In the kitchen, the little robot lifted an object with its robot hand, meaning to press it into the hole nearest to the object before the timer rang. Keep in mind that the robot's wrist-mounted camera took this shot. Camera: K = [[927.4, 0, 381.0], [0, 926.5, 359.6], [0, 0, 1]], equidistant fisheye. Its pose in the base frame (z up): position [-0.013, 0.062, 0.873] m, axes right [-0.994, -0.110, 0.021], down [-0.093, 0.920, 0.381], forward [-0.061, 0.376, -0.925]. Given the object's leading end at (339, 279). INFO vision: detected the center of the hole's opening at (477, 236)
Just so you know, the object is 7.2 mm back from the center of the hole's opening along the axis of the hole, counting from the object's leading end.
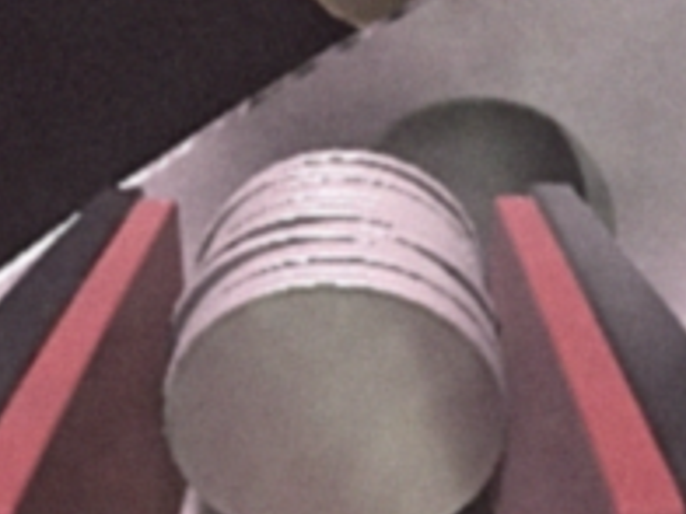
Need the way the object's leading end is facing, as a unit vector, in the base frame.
[0.01, -0.22, -0.98]
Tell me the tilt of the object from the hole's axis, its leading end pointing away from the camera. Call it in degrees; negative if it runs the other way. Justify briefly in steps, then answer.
Leading end at (339, 279)
20 mm back along its center line: (331, 419)
If it were straight, that would be at (333, 365)
The difference has a component of 55.5 px farther from the camera
At about 12.97 px/mm, that's 55.5 / 12.97 = 4.3 mm
Its tail end leans asin(4.3 / 20) = 12° that way, so its leading end points closer to the camera
=> -12
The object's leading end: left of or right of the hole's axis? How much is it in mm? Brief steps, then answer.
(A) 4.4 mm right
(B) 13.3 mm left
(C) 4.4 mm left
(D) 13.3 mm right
Leading end at (339, 279), hole at (477, 236)
Gap along the axis ≈ 7.2 mm
Pushed straight in, it lands at (341, 257)
Its miss has a component of 137.3 px left
Scale that way ≈ 10.34 px/mm
Offset = 137.3 / 10.34 = 13.3 mm
=> B
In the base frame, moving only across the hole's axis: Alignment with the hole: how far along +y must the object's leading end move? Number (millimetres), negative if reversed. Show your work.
Move right ≈ 13.3 mm, along [-0.96, -0.29, 0.00]
Move farther from the camera ≈ 0.5 mm, along [-0.29, 0.96, 0.00]
y: 13.3 × -0.29 + 0.5 × 0.96 = -3.4 mm
=> -3.4
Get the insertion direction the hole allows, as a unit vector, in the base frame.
[0.00, 0.00, -1.00]
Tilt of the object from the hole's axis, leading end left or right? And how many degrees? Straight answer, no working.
3° right
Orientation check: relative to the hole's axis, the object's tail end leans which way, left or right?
left
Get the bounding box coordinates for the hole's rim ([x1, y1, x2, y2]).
[333, 97, 615, 366]
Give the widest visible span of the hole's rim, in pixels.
284
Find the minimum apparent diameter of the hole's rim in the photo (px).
268
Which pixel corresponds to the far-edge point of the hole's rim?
(497, 367)
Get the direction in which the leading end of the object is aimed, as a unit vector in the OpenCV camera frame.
[-0.01, -0.58, 0.82]
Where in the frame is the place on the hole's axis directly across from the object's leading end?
(486, 257)
